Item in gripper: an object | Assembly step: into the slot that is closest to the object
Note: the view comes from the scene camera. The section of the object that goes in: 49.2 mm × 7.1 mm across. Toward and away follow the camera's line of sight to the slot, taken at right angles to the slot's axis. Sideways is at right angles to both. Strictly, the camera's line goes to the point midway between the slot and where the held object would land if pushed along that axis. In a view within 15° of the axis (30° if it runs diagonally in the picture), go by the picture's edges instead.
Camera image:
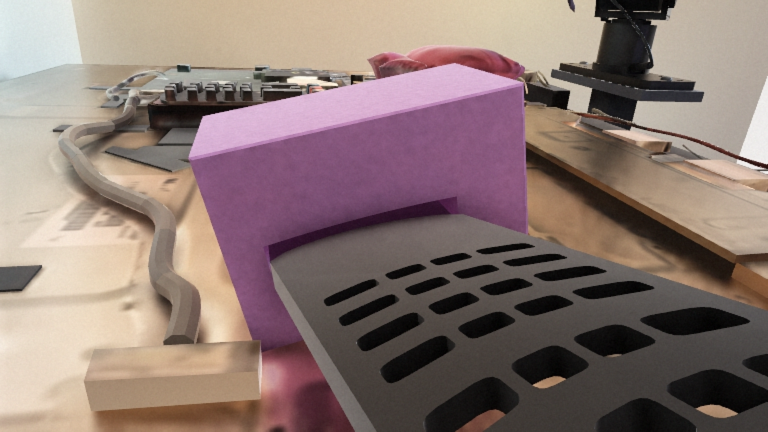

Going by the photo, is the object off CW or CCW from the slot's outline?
It's off 5° CW.

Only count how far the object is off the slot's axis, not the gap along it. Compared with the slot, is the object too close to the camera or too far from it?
Too far

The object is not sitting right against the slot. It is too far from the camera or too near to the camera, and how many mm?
Too far from the camera, by 1 mm.

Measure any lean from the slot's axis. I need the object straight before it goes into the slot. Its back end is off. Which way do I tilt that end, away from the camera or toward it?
Away from the camera.

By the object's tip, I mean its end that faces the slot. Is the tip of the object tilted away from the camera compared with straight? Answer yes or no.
yes

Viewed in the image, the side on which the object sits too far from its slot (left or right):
Left

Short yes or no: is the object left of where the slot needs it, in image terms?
Yes

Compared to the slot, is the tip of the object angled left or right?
Left.

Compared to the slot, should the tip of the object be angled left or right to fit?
Right.

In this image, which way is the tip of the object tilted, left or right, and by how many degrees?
Left, 12 degrees
